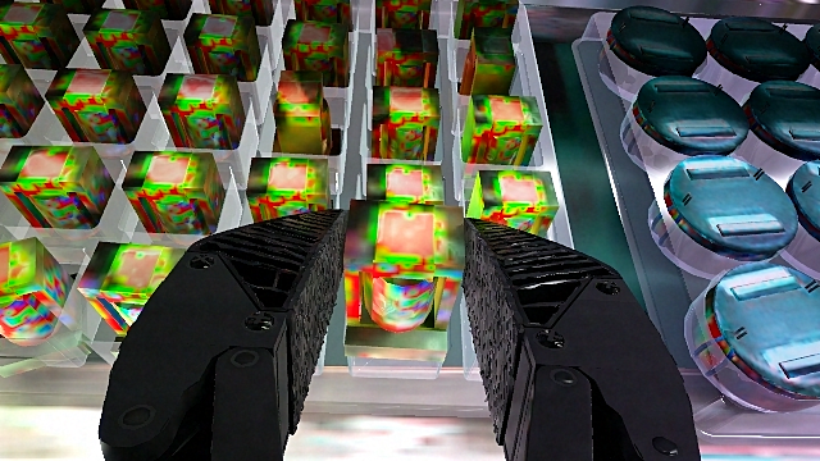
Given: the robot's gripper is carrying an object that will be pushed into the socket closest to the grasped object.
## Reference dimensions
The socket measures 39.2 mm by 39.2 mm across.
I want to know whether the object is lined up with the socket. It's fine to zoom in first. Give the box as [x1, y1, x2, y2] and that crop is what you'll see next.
[200, 161, 500, 461]
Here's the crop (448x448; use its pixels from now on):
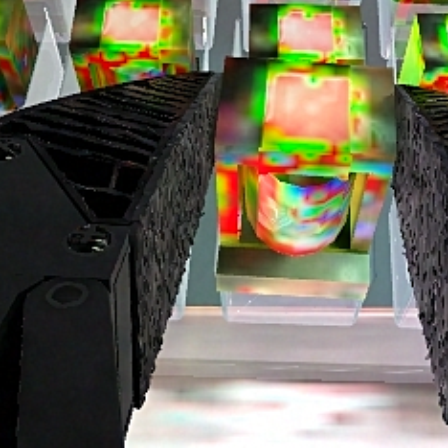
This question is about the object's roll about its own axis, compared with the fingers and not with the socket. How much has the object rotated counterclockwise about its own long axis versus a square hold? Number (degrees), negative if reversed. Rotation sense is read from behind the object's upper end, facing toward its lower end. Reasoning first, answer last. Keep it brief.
Across its lower end, its midline runs from (238, 229) to (348, 235)
Square in the fingers, that would run from (238, 228) to (348, 236)
So it's rolled about 0°
Answer: 0
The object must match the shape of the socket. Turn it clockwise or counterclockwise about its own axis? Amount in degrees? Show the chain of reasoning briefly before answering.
Across its lower end, its midline runs from (238, 229) to (348, 235)
Matched to the socket, that would run from (237, 230) to (348, 234)
So it's rolled about 1° clockwise
Answer: 1 degree counterclockwise
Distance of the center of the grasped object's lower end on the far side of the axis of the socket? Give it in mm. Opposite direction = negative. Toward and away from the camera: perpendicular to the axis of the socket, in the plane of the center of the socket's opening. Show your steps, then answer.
Lower end at (293, 232), socket at (296, 212)
Gap along the axis ≈ 18.5 mm
Pushed straight in, it lands at (289, 265)
Its miss has a component of 52.7 px to the near side
Scale that way ≈ 3.54 px/mm
Offset = 52.7 / 3.54 = 14.9 mm
Answer: -14.9
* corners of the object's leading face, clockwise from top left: (243, 171), (348, 178), (348, 298), (232, 292)
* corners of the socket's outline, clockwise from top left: (225, 144), (370, 151), (375, 288), (213, 282)
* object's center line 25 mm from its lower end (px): (299, 179)
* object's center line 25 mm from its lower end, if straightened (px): (299, 179)
